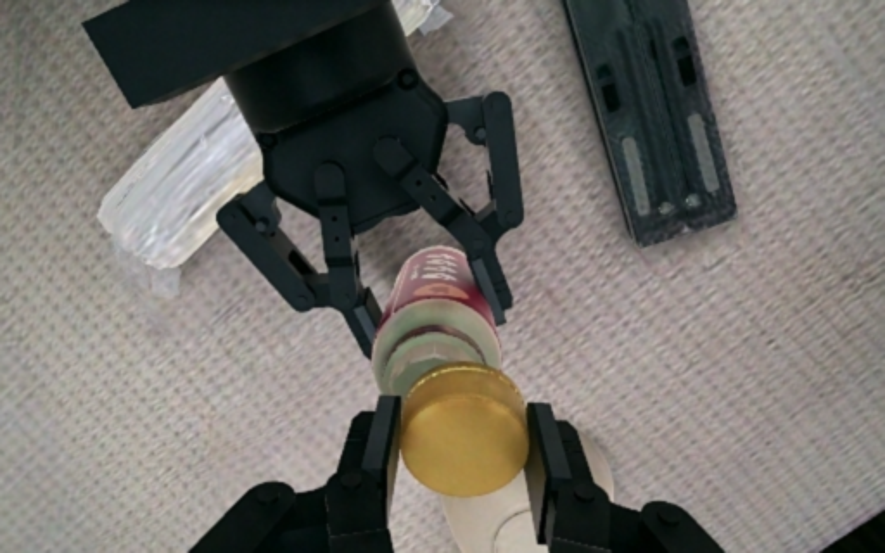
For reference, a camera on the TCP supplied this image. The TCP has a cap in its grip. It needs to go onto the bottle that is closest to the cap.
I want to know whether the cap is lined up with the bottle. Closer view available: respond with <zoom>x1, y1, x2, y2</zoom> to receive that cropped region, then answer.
<zoom>300, 260, 580, 540</zoom>
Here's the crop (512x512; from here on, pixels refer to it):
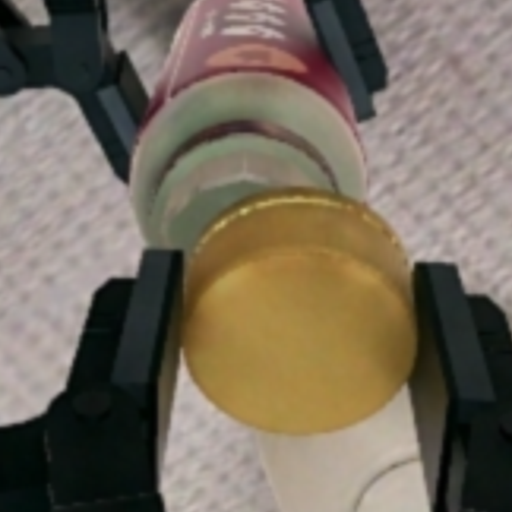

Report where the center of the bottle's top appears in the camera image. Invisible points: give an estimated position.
(245, 260)

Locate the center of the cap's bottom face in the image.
(298, 280)

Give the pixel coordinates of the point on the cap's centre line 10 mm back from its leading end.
(298, 317)

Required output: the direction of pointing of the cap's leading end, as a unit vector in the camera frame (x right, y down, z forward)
[0.03, -0.42, 0.91]

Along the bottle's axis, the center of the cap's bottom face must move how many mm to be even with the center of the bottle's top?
8.5 mm

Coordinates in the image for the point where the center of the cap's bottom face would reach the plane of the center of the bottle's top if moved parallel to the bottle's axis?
(297, 260)

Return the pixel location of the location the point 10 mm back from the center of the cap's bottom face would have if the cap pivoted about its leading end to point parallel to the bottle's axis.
(300, 307)

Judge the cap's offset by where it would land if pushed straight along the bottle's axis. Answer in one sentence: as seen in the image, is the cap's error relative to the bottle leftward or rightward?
Its error is rightward.

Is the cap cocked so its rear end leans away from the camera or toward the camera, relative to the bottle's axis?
Away
